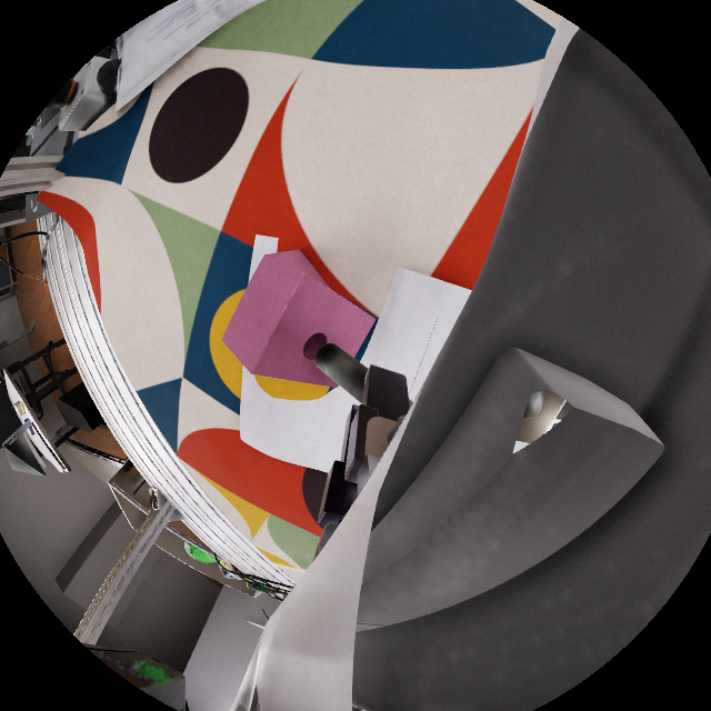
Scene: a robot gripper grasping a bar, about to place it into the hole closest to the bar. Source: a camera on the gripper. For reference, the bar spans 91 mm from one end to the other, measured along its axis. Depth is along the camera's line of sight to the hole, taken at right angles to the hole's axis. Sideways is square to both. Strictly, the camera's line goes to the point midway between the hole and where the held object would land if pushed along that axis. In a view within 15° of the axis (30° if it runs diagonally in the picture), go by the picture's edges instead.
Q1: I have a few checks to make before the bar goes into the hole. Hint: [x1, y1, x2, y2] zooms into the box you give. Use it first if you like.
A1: [260, 310, 380, 430]
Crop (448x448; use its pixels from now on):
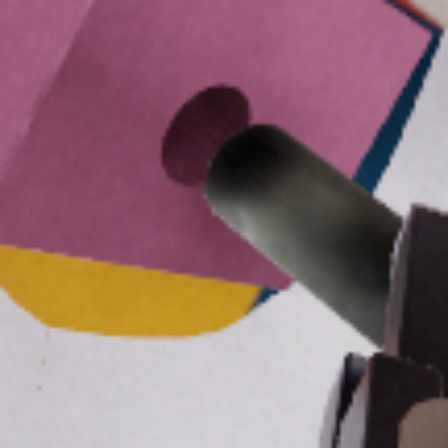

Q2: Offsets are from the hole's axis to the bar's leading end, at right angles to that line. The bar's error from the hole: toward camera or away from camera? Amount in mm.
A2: Away from camera, 1.8 mm.

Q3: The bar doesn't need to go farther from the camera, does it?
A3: No, it doesn't.
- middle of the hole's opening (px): (207, 136)
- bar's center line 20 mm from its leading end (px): (327, 232)
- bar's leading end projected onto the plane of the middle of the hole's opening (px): (211, 143)
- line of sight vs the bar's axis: 56°
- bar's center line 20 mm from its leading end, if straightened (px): (326, 225)
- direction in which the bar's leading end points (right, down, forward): [-0.71, -0.52, 0.47]
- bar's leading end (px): (230, 156)
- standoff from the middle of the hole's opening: 4.2 mm

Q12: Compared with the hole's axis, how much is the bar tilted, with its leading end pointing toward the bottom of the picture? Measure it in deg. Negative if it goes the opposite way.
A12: -2

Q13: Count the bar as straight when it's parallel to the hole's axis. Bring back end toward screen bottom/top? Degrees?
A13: Toward screen top, 2°

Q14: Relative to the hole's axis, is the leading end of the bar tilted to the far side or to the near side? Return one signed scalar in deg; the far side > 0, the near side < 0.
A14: -4

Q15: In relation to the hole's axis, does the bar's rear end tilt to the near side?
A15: no
